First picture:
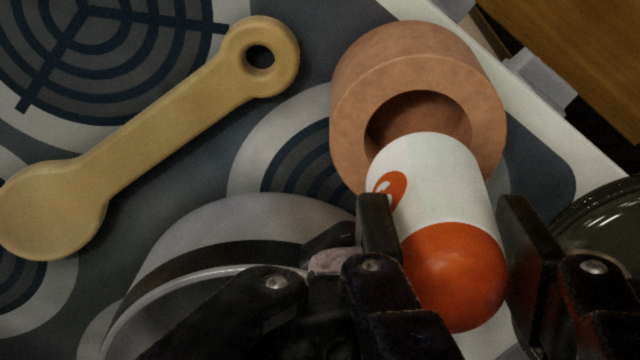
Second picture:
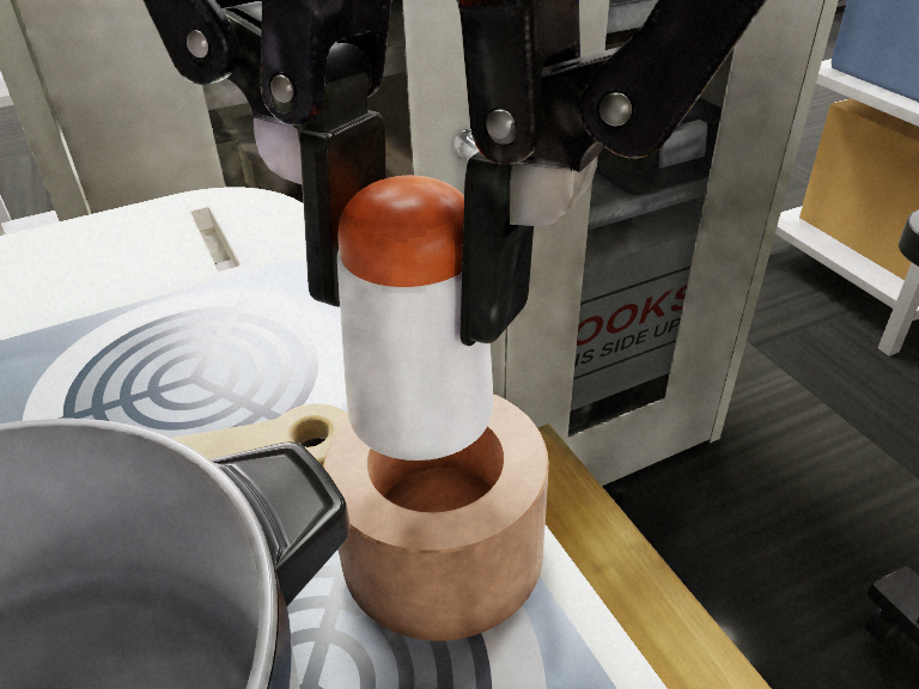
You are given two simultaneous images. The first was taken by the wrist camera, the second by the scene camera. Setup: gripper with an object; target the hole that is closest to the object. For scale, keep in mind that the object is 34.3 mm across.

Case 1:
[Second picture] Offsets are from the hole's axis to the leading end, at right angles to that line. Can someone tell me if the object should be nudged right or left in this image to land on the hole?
It should be nudged right.
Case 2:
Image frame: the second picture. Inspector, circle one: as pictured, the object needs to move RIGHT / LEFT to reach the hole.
Right
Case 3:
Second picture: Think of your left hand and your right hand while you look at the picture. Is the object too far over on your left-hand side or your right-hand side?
It's too far over on the left-hand side.
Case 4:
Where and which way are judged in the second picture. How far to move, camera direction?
3 mm away from the camera.
